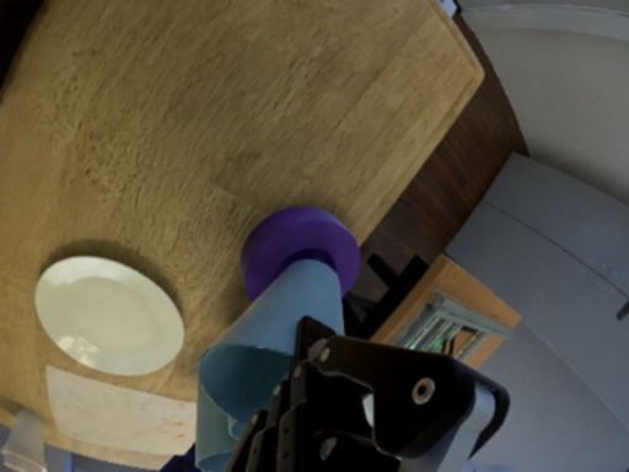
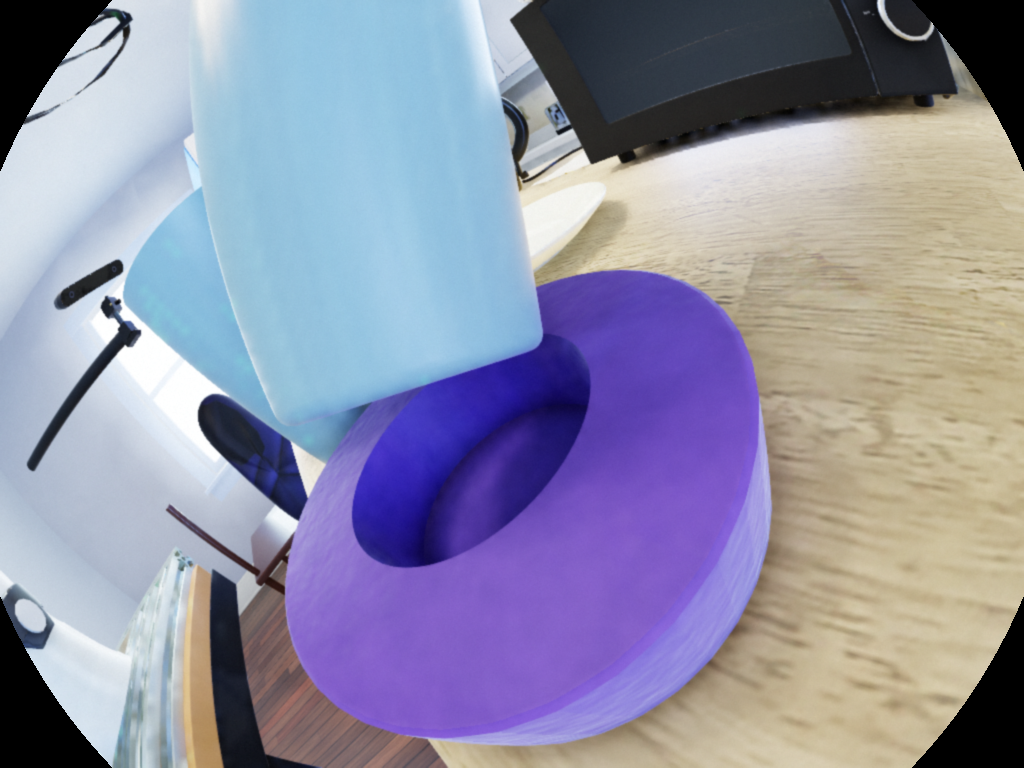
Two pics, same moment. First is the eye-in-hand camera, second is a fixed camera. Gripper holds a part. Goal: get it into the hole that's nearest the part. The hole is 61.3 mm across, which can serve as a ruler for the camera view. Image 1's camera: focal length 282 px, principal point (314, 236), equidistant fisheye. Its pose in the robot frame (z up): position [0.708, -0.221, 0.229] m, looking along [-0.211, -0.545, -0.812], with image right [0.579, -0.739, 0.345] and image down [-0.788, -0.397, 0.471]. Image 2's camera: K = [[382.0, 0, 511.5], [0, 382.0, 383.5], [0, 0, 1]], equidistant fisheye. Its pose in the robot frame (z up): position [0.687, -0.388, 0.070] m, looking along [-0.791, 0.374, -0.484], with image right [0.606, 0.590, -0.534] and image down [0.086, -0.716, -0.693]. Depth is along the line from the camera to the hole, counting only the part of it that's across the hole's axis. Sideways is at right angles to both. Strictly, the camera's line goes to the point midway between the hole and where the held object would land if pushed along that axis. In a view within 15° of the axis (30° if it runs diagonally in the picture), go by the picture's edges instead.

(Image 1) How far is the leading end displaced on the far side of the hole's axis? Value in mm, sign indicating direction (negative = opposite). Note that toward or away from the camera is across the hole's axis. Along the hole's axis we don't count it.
-0.2
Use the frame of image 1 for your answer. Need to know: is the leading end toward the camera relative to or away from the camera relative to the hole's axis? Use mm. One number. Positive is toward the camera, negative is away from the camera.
0.2
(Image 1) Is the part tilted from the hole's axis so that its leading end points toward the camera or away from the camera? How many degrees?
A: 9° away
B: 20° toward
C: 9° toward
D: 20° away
D
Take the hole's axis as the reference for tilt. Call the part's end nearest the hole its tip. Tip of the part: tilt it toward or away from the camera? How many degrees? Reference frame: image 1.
Toward, 20°
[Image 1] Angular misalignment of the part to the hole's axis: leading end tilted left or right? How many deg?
24° right
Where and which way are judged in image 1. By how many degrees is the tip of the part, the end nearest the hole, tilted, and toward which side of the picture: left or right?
24° to the right
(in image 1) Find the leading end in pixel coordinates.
(311, 284)
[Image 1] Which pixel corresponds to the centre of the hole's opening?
(306, 276)
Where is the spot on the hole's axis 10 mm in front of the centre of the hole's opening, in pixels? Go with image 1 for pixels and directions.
(309, 282)
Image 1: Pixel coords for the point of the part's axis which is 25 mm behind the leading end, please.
(305, 300)
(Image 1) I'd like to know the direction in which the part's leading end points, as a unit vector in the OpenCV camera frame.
[0.17, -0.36, 0.91]
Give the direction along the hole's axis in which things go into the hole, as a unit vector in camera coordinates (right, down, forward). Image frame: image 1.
[-0.35, -0.47, 0.81]
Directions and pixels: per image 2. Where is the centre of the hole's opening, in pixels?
(454, 432)
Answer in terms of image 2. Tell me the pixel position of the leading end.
(413, 386)
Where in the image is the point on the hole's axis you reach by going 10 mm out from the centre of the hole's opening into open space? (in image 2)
(423, 399)
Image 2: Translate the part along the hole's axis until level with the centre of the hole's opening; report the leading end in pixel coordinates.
(455, 431)
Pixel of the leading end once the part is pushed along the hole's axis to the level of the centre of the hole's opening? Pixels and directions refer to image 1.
(306, 275)
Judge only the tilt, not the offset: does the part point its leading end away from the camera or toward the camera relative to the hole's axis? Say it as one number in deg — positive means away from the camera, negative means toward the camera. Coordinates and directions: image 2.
-19
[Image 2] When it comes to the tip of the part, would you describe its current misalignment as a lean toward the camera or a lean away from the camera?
Toward
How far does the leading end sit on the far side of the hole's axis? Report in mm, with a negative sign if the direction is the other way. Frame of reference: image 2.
-0.3
